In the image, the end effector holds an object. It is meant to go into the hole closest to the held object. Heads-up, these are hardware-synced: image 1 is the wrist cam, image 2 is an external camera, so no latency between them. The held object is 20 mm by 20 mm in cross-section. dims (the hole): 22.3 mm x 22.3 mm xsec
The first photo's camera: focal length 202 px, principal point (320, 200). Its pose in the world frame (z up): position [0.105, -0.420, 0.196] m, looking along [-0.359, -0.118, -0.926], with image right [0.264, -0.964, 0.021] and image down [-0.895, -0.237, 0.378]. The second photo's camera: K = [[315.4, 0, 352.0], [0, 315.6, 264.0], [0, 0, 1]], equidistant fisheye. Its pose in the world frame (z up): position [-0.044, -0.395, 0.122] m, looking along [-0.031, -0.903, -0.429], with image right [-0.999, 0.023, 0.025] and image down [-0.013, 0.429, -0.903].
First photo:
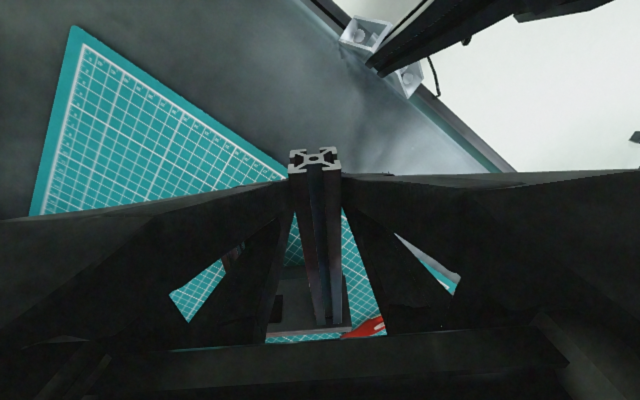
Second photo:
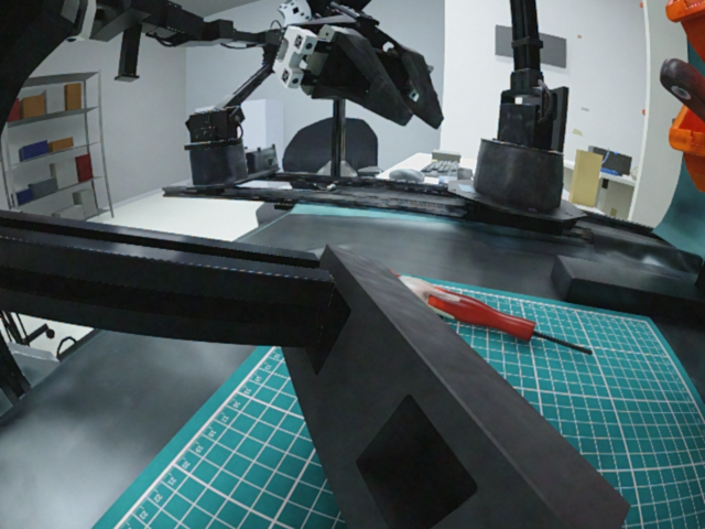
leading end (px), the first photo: (328, 311)
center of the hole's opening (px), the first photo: (327, 304)
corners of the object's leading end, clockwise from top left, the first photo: (316, 300), (338, 298), (342, 323), (317, 325)
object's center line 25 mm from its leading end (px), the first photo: (327, 296)
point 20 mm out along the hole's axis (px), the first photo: (325, 297)
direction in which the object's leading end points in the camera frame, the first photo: [0.07, 0.78, 0.62]
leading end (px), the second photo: (314, 298)
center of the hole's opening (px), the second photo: (320, 322)
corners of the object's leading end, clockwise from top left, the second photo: (313, 251), (335, 282), (316, 349), (299, 310)
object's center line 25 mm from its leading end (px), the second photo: (223, 289)
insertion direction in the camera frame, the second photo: [0.82, 0.28, 0.50]
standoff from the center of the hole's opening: 5 mm
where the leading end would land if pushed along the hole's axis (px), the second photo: (329, 302)
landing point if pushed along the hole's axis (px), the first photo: (328, 312)

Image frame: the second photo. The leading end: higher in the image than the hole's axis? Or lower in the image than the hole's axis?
higher

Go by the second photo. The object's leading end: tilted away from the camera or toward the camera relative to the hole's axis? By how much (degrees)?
toward, 5 degrees

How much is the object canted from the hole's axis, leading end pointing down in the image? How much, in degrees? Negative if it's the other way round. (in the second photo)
-9

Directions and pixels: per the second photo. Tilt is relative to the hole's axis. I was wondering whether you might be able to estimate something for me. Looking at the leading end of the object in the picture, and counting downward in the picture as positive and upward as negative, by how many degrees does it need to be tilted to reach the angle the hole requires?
+9°

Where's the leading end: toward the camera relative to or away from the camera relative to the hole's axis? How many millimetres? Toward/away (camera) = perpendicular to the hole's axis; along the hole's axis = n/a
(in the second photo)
toward, 2 mm

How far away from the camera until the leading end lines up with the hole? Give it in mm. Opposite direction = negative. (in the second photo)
+2

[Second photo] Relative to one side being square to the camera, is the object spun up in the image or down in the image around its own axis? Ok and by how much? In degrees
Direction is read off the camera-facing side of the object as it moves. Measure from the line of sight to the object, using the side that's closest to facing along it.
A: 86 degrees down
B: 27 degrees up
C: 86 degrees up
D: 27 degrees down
D

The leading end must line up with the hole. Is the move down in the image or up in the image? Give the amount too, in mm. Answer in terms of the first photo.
up, 6 mm

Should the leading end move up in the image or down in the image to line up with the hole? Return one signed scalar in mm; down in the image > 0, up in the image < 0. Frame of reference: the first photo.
-6
